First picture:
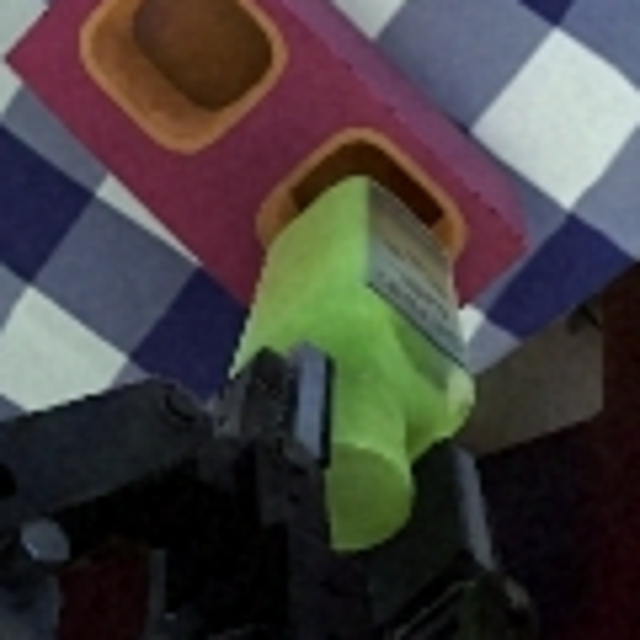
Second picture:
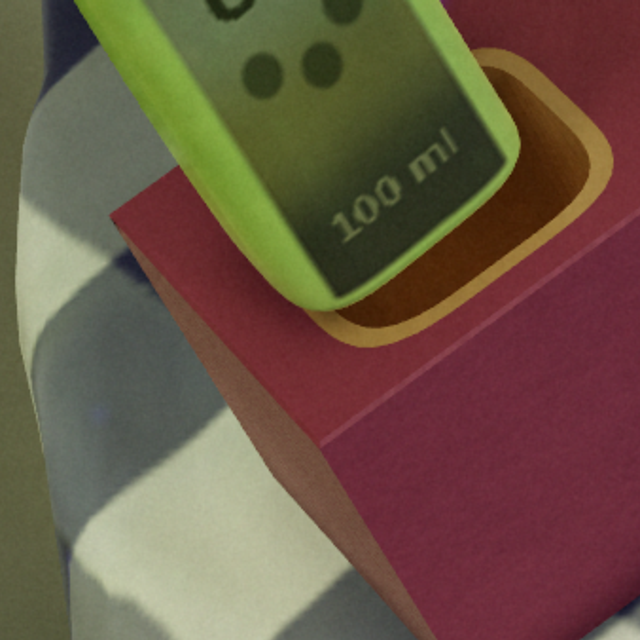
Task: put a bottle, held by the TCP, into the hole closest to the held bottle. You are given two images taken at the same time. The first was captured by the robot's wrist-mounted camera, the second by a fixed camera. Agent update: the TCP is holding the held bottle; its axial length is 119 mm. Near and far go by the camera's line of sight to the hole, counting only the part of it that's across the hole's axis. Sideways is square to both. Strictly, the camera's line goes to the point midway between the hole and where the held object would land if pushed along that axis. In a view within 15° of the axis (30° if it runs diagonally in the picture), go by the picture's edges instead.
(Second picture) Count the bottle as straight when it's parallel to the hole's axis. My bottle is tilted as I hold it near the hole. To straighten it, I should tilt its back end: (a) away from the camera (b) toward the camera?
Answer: a
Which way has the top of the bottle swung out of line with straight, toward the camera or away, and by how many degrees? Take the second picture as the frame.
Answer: Toward the camera, 2°
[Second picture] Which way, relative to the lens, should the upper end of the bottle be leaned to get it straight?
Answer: Away from the lens
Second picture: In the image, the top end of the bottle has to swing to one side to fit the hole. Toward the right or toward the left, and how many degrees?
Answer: Toward the right, 3°
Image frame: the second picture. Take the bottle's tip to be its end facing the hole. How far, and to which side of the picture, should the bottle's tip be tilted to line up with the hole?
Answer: 3° to the left
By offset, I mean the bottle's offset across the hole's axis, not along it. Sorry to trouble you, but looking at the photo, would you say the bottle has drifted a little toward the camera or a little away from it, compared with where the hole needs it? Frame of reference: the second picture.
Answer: away
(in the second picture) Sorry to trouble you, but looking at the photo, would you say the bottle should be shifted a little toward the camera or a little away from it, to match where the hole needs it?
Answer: toward
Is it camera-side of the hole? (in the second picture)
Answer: No.
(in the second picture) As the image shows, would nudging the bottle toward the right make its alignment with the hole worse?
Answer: No
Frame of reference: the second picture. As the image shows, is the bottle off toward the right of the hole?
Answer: No
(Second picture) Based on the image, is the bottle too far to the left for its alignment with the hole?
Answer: Yes
